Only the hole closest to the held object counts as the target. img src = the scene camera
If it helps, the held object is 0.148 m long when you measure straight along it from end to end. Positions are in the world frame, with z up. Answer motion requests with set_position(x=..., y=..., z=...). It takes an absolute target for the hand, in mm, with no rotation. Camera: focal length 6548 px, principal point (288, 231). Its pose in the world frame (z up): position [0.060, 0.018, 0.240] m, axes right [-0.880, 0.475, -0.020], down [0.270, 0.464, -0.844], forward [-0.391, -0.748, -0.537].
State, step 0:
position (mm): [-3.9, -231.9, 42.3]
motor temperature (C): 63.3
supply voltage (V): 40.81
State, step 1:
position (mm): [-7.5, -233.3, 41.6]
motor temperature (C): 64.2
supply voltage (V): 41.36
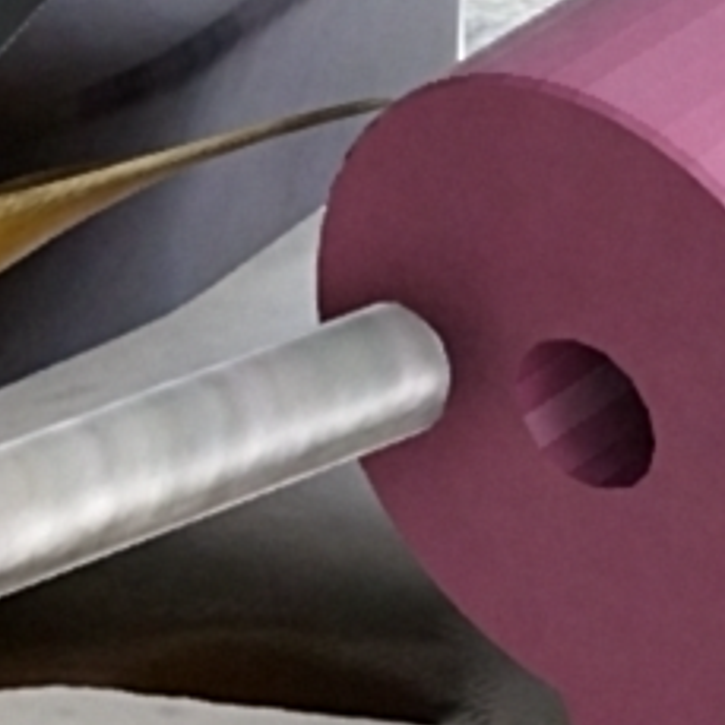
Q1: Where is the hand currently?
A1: [-7.5, -233.3, 41.6]
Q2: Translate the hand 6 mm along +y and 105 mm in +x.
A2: set_position(x=97.5, y=-227.3, z=41.6)
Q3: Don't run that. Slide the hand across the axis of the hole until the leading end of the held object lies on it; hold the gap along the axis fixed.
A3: set_position(x=-10.6, y=-224.7, z=40.1)
